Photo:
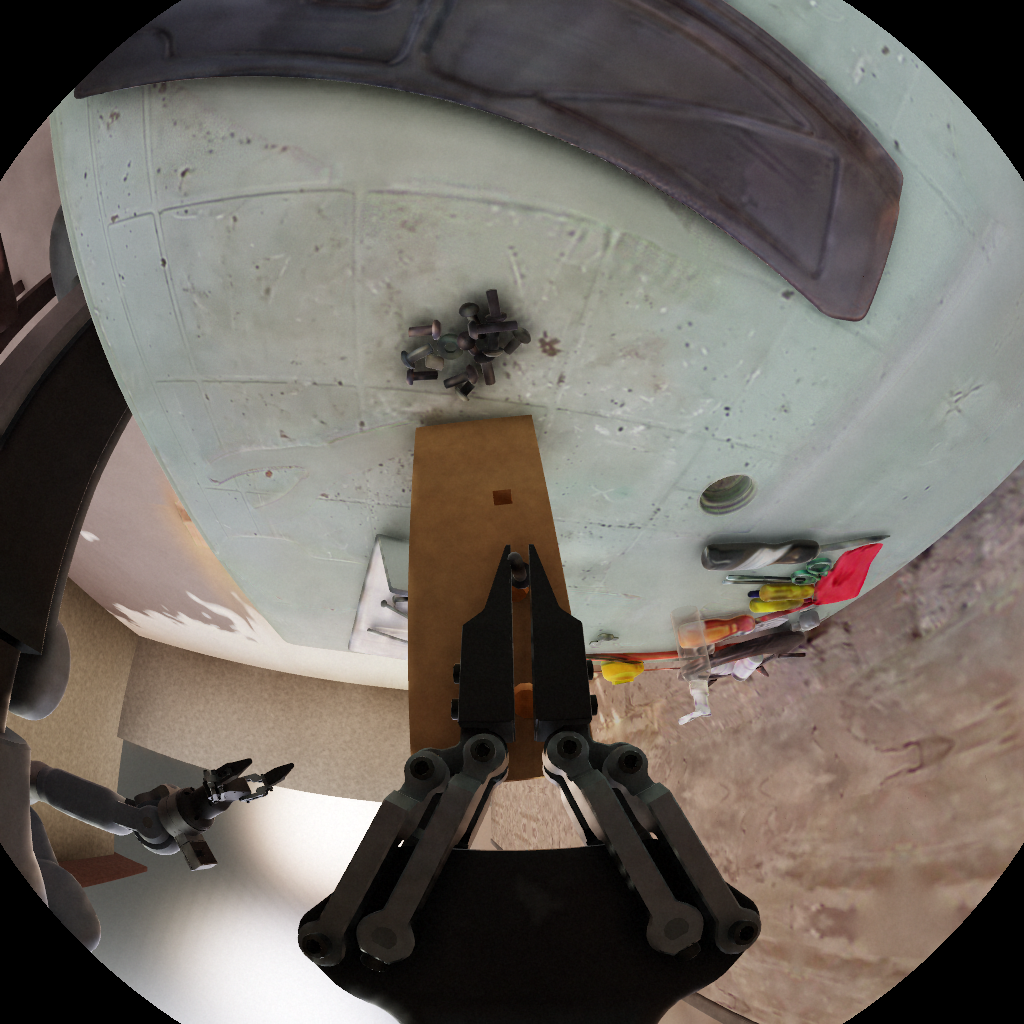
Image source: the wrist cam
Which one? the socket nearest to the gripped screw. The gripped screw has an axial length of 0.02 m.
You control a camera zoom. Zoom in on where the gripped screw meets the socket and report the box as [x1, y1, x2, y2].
[450, 510, 580, 640]
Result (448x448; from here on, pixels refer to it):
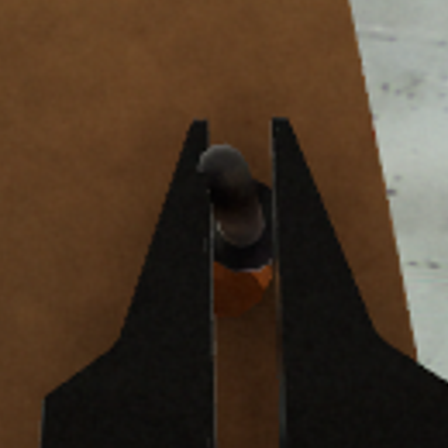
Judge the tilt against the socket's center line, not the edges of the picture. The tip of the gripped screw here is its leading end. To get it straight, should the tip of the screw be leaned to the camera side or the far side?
Lean it 13° to the camera side.
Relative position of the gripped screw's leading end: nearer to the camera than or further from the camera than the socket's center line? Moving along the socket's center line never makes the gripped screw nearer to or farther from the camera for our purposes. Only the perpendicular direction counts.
nearer
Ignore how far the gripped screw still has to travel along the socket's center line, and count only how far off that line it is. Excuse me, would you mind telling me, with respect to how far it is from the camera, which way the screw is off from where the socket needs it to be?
Too near the camera
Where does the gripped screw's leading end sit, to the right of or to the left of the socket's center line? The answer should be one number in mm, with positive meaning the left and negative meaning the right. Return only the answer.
-2.8
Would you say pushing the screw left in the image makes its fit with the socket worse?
No
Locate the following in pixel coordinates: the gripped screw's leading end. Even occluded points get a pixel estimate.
(242, 229)
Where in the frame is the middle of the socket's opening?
(217, 266)
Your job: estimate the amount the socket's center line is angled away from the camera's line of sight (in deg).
26
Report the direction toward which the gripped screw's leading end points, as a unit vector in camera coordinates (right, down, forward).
[0.04, 0.39, 0.92]
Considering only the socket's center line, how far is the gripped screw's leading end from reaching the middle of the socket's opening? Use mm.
12.2 mm
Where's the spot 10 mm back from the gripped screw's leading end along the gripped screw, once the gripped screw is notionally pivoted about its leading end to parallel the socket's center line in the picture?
(239, 180)
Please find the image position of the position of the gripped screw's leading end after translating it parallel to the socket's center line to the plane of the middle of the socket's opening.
(245, 281)
